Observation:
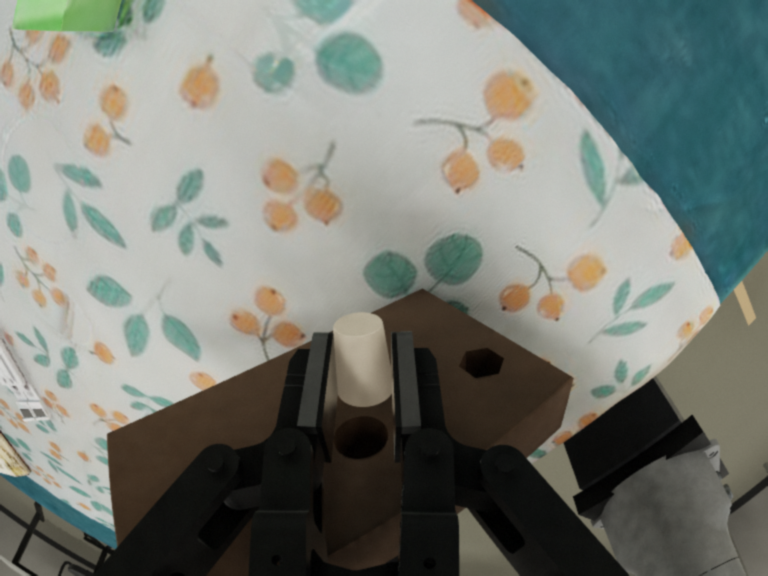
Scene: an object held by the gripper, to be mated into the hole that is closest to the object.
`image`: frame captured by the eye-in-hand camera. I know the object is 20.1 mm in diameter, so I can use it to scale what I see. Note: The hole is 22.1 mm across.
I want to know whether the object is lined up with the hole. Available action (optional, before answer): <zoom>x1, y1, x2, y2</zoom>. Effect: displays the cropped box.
<zoom>260, 270, 480, 490</zoom>
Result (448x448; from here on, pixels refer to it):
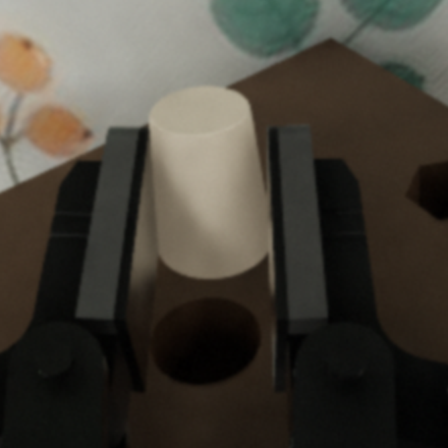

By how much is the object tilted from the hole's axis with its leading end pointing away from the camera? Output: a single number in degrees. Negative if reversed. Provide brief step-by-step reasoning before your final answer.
If it were straight, the object would be seen about 46° from end-on
It's seen about 50° from end-on
Its rear end leans 50 - 46 = 4° away from the camera, so its leading end points toward the camera
So: -4

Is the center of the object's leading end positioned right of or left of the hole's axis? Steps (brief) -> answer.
Leading end at (214, 241), hole at (205, 339)
Gap along the axis ≈ 27.0 mm
Pushed straight in, it lands at (236, 336)
Its miss has a component of 31.1 px right
Scale that way ≈ 5.1 px/mm
Offset = 31.1 / 5.1 = 6.1 mm
So: right

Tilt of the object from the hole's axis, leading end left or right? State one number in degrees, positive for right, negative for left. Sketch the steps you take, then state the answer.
Leading end at (214, 241)
20 mm back along its center line: (203, 145)
If it were straight, that would be at (195, 152)
The difference has a component of 9.6 px right
At about 6.28 px/mm, that's 9.6 / 6.28 = 1.5 mm
Its rear end leans asin(1.5 / 20) = 4° that way, so its leading end points left
So: -4
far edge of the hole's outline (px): (195, 299)
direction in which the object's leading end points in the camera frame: [0.07, 0.90, 0.43]
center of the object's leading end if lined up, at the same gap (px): (179, 244)
